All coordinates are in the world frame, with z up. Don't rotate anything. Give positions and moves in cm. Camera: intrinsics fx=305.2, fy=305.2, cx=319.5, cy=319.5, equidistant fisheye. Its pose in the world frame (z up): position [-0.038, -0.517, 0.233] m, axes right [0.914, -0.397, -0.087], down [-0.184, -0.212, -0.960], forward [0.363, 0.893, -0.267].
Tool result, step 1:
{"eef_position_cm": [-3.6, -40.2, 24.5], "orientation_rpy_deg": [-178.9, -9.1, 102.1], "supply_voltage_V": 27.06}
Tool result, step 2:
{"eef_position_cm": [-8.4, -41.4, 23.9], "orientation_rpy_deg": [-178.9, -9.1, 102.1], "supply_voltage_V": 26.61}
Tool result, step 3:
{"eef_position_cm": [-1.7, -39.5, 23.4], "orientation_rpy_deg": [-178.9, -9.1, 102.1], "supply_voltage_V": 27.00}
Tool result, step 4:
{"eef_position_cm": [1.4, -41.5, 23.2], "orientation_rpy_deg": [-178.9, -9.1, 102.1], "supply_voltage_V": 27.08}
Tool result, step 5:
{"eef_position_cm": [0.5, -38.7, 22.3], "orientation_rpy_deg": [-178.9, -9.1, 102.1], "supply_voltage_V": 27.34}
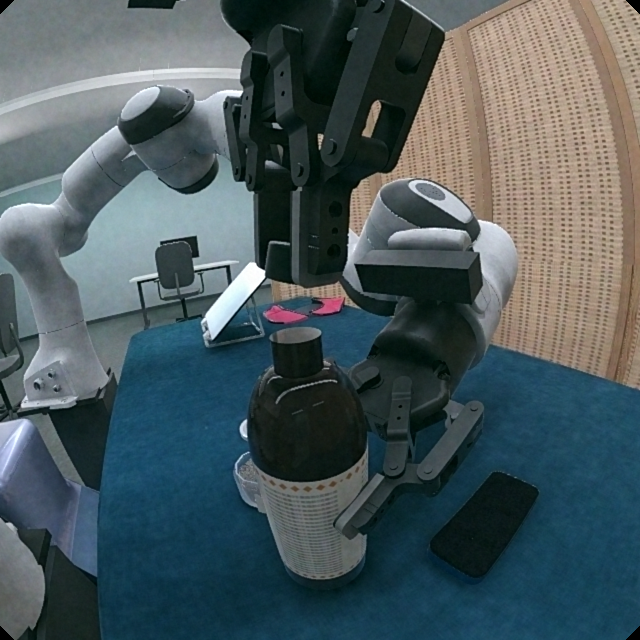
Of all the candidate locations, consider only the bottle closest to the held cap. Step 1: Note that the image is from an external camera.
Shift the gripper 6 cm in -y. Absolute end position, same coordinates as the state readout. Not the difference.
[0.5, -44.7, 22.3]
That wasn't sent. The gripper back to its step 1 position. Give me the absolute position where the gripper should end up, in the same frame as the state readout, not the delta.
[-3.6, -40.2, 24.5]
